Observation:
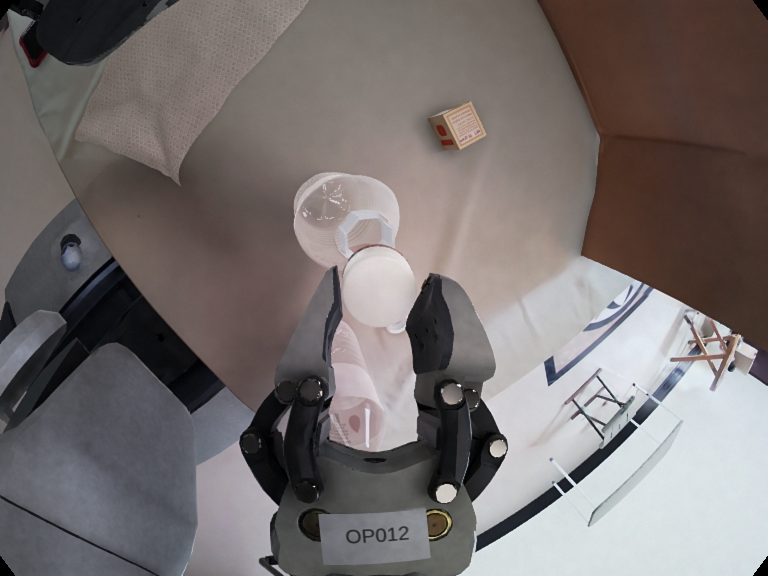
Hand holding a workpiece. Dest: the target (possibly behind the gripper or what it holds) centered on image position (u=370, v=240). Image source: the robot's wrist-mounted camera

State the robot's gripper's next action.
Tilt the workpiece's back end 14.2° right and 6.2° toward the bottom of the picture, pivoting on its leading end. Shift the workpiece 1 mm left and 16 mm toward the top of the picture. Then slide it straight on.
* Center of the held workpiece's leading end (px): x=377, y=279
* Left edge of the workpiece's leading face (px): x=342, y=280
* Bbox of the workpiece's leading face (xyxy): [342, 244, 412, 312]
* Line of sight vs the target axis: 19.5°
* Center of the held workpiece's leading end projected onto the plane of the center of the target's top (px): x=371, y=272
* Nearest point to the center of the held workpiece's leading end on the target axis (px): x=375, y=246
